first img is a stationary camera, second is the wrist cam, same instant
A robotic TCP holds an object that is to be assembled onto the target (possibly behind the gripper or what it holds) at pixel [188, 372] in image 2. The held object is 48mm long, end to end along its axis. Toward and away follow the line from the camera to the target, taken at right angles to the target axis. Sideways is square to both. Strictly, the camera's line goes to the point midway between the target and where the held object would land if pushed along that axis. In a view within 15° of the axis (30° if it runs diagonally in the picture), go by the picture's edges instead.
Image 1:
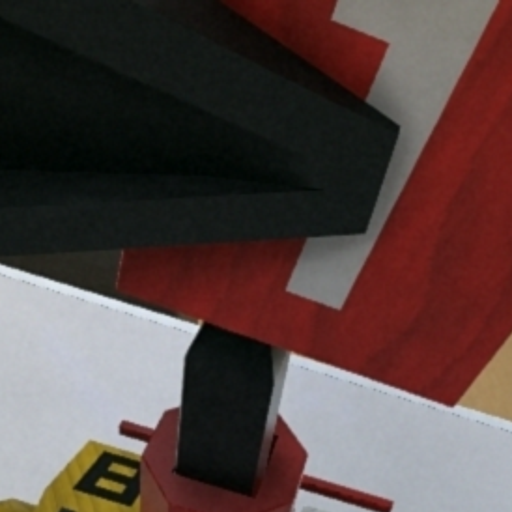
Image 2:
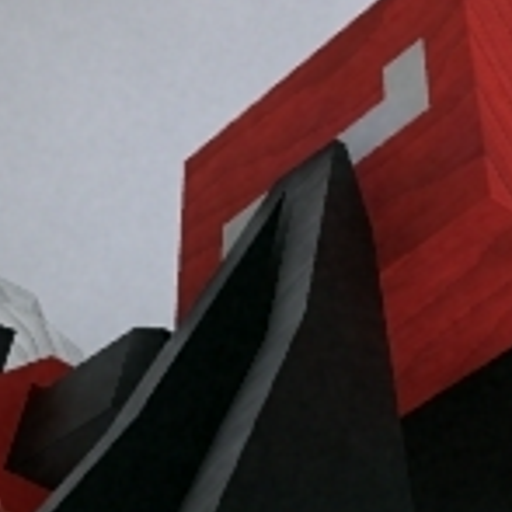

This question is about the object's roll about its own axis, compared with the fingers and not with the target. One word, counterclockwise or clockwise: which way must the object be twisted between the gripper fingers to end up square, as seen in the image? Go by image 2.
clockwise

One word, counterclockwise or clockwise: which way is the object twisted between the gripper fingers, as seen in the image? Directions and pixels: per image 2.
counterclockwise

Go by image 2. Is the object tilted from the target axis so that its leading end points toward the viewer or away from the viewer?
toward

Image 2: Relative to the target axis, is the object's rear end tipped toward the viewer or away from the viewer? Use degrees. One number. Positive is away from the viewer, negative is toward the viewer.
+9

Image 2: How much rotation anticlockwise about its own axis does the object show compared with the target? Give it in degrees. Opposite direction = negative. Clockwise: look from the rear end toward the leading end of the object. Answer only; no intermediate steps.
+10

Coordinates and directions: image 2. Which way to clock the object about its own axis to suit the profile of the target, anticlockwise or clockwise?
clockwise

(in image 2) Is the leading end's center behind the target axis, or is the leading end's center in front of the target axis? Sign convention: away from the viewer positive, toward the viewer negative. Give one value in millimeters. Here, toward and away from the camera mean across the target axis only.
+6

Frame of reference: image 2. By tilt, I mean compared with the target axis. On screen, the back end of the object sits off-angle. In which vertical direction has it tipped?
Up

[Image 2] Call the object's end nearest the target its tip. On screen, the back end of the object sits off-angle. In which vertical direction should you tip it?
Down

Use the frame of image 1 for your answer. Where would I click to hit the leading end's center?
(301, 296)

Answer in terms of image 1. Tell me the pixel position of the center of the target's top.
(246, 314)

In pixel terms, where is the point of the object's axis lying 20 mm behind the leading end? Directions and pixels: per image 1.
(364, 157)

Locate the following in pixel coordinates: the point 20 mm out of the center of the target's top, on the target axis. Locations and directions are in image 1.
(268, 173)

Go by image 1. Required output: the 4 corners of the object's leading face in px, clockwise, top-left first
(162, 191), (458, 300), (453, 410), (114, 291)

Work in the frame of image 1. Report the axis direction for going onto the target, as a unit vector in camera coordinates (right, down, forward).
[-0.15, 0.68, 0.72]

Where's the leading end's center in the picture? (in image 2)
(238, 315)

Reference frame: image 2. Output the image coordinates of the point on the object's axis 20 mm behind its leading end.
(351, 231)

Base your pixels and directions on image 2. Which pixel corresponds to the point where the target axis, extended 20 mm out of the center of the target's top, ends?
(288, 310)

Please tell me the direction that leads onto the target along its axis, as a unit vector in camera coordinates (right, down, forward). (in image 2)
[-0.68, 0.40, 0.62]

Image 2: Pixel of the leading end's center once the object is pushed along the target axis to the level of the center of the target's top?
(209, 333)

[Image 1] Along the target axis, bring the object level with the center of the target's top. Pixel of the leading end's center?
(293, 335)

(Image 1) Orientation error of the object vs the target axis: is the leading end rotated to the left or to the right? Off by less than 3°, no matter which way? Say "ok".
left

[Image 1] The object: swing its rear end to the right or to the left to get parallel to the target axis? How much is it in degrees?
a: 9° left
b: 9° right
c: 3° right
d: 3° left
a
